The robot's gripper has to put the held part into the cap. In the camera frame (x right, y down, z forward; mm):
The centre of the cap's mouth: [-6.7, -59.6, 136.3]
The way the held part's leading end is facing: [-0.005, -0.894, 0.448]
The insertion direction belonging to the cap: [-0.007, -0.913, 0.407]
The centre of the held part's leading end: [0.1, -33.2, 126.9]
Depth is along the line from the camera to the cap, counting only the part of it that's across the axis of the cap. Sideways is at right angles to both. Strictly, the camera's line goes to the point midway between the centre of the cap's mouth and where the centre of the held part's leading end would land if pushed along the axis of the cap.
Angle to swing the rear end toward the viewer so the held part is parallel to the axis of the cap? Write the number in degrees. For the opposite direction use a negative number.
-3
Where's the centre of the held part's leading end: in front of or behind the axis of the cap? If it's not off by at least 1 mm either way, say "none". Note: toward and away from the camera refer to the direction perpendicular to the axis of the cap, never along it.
Behind
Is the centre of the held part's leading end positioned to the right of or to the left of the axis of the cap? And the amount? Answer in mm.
Right, 6.6 mm
